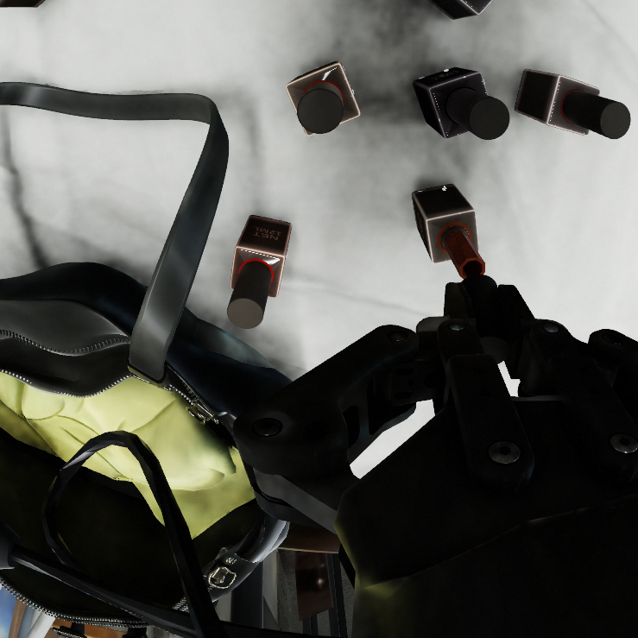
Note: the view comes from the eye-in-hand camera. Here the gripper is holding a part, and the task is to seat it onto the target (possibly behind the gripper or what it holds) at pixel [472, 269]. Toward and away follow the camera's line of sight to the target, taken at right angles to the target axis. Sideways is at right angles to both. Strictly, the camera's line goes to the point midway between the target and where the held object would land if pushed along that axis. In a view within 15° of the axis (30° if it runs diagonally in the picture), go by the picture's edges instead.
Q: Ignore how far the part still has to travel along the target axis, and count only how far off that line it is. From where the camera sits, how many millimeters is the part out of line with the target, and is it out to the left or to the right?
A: 2.4 mm, to the left
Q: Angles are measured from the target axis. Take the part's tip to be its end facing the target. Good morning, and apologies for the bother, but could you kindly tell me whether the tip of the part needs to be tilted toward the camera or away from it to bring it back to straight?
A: Away
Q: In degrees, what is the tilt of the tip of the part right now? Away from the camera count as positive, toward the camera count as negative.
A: -2°
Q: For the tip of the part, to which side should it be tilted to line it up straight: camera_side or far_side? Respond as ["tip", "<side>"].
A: ["tip", "far_side"]
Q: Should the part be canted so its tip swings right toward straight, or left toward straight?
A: Left
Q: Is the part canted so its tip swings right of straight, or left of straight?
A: Right
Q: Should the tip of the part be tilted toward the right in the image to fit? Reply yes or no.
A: no
